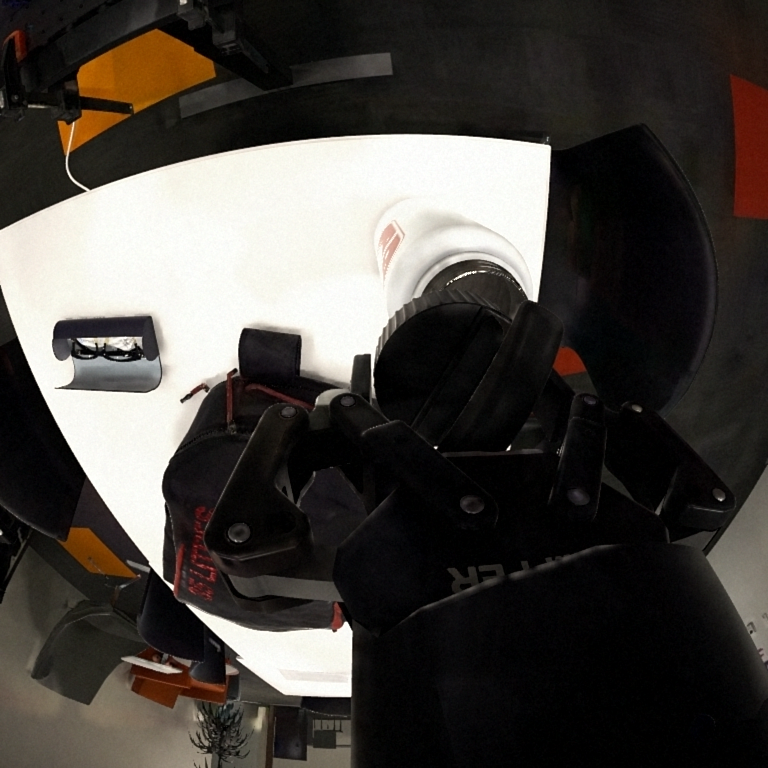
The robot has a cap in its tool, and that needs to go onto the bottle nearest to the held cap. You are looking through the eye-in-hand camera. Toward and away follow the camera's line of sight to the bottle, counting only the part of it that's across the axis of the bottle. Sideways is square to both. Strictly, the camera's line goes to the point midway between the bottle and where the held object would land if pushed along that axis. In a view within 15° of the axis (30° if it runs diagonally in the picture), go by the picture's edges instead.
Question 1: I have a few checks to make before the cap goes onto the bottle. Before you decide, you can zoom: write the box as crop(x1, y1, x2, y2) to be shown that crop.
crop(290, 240, 590, 540)
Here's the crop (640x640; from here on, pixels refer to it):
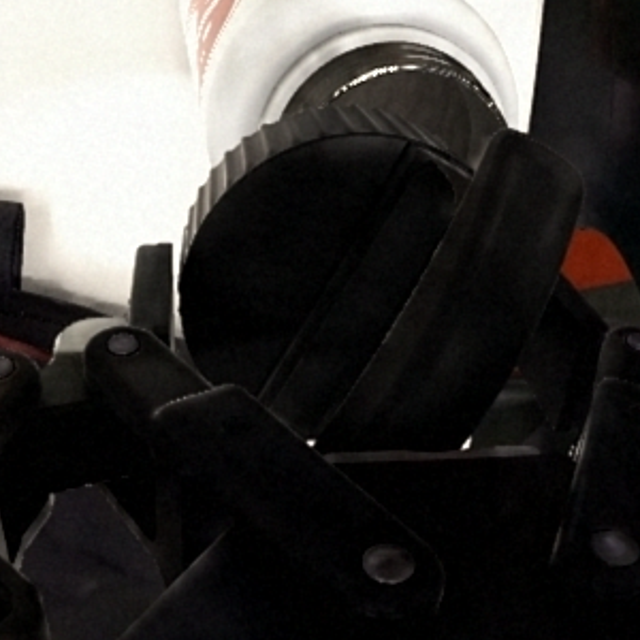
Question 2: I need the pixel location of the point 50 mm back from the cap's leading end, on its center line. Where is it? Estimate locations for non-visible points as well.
x=385, y=380
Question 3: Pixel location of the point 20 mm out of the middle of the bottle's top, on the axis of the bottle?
x=429, y=216
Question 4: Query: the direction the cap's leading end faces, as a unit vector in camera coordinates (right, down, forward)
[-0.02, -0.48, 0.88]
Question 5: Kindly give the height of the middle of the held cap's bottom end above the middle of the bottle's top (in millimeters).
18.7 mm
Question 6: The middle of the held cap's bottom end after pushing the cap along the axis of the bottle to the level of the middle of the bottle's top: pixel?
x=320, y=217
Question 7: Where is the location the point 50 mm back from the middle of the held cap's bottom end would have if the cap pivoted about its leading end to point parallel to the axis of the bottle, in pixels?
x=393, y=397
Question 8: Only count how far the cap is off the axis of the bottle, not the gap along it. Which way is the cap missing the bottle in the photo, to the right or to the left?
It's missing it to the left.
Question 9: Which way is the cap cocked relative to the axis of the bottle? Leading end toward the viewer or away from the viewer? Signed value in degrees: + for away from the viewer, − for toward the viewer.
5
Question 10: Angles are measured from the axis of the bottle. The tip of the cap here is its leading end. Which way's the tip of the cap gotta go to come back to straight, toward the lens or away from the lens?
Toward
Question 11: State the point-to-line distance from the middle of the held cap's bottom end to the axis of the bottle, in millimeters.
22.3 mm
